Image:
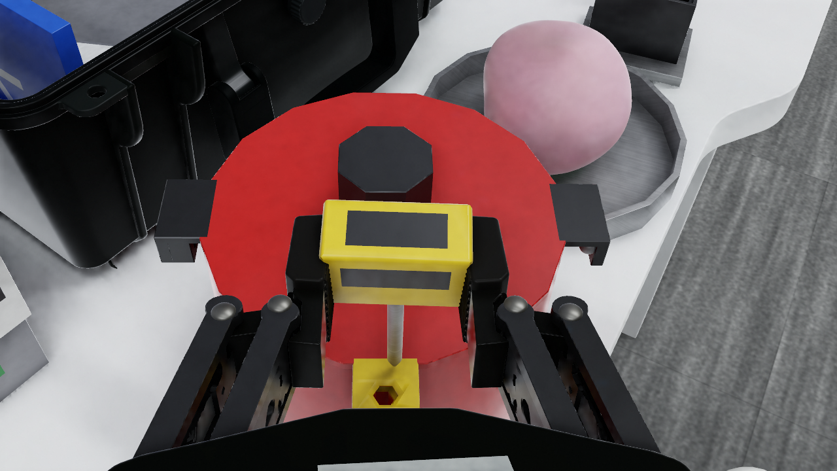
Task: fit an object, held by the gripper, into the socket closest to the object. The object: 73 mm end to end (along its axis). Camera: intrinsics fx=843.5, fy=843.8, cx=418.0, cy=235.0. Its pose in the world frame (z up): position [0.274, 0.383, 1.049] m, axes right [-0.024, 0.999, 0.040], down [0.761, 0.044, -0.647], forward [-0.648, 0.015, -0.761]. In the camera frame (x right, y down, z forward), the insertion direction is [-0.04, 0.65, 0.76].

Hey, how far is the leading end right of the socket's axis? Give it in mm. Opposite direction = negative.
2

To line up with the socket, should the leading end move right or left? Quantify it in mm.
Left, 2 mm
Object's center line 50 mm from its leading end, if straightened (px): (398, 247)
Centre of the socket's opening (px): (385, 392)
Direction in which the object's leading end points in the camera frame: [-0.03, 0.50, 0.87]
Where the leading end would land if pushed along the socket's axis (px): (394, 367)

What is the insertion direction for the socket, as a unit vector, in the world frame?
[0.00, 0.00, -1.00]

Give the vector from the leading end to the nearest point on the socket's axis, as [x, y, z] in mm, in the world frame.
[8.0, -2.0, 0.0]
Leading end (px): (394, 364)

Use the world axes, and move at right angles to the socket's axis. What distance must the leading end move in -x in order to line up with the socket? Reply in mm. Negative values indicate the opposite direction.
-8

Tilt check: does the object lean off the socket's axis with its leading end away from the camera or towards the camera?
Away

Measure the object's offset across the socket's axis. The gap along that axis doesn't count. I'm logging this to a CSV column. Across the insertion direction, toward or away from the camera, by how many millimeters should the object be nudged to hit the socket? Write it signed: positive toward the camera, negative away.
8
